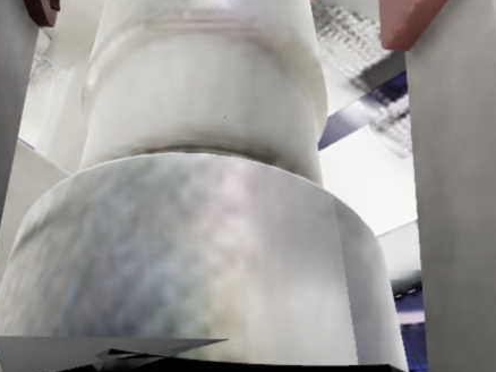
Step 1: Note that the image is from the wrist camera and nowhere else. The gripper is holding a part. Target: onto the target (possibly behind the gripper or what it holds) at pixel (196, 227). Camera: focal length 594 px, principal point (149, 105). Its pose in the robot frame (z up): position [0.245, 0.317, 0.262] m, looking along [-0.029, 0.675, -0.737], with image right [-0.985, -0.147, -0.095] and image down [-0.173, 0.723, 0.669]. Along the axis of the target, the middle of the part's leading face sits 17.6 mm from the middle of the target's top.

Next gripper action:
Move the part 10.2 mm away from the viewer. Then push it straight on.
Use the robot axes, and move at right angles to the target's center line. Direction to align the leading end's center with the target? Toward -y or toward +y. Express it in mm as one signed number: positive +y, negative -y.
+10.0
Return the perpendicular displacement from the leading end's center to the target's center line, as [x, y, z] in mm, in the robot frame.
[-1.6, 10.0, 0.0]
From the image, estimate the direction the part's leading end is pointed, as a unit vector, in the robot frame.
[-0.01, -0.01, -1.00]
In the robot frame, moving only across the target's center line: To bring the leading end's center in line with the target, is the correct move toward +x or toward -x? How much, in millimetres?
-x, 1.6 mm
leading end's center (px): (195, 274)
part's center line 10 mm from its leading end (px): (192, 328)
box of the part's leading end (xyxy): [18, 150, 385, 358]
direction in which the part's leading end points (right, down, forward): [0.11, -0.67, 0.73]
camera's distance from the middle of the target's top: 12.8 cm
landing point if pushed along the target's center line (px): (198, 196)
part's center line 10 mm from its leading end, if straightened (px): (192, 328)
